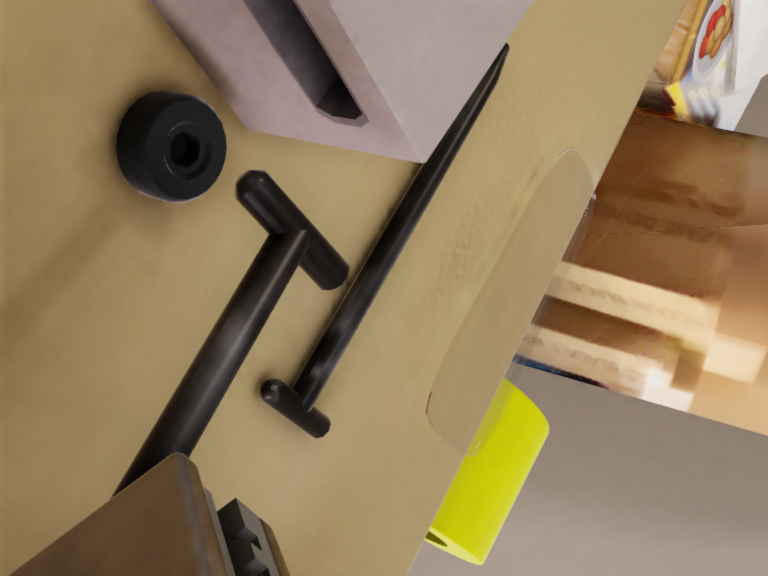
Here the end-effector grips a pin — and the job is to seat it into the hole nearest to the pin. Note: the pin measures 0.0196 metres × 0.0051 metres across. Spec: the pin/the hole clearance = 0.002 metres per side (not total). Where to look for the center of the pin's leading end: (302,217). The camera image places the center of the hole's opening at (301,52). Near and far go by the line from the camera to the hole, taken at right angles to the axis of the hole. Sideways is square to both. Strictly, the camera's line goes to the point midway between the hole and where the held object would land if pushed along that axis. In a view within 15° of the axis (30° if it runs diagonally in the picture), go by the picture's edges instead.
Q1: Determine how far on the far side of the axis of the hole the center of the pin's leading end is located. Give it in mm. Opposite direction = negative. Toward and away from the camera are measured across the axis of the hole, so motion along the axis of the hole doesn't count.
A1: 1
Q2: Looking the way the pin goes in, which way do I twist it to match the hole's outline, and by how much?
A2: Clockwise, 10.2°
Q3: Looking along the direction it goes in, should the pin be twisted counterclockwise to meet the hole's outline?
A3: No.
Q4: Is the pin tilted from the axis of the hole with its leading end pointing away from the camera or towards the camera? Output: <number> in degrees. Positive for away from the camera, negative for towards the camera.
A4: 9.1
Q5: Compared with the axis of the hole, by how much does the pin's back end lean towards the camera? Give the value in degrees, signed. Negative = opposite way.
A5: 9.1
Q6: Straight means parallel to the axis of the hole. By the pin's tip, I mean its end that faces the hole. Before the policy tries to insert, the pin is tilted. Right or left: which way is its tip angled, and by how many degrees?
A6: Left, 3.9 degrees
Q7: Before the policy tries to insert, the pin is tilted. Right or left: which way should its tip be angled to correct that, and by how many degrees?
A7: Right, 3.9 degrees
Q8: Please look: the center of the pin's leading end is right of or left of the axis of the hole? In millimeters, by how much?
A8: 12 mm right
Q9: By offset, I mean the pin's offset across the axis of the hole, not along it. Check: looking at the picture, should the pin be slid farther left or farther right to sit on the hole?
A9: Farther left
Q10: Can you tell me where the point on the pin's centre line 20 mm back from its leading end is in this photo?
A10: (223,352)
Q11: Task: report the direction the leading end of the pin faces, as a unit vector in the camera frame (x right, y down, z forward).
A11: [0.40, -0.80, 0.45]
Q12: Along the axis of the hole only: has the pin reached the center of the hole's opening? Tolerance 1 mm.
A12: No
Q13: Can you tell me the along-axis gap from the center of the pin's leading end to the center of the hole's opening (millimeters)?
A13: 17
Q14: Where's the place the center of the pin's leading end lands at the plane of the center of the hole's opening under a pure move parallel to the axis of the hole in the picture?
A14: (375,114)
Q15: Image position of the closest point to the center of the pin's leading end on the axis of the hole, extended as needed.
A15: (222,155)
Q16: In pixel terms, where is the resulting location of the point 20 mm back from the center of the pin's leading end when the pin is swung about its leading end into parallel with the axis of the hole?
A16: (208,350)
